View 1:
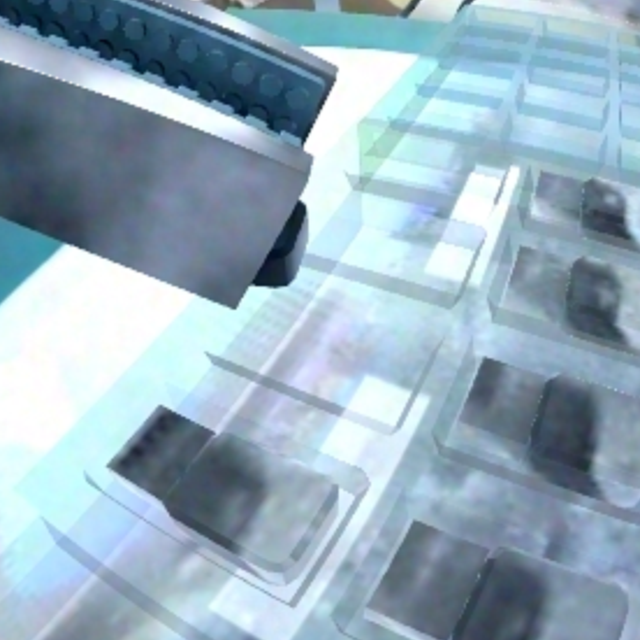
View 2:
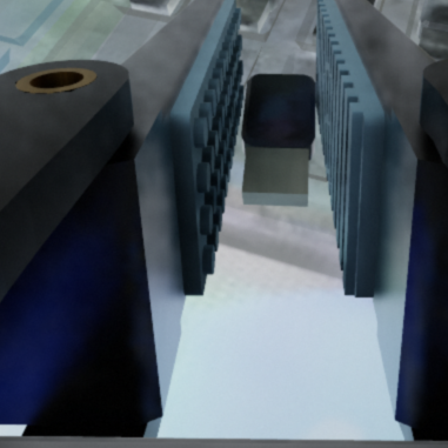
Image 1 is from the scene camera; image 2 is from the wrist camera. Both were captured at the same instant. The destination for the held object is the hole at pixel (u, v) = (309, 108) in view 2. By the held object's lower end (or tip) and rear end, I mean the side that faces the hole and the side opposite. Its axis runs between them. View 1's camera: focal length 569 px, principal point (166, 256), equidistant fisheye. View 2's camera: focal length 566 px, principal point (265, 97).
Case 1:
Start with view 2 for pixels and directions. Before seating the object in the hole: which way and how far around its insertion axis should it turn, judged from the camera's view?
clockwise 15°
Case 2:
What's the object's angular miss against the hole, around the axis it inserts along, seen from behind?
15 degrees counterclockwise
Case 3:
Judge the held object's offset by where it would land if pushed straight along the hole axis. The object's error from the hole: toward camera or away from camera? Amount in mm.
Toward camera, 18 mm.
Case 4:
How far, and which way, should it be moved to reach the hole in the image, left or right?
7 mm right
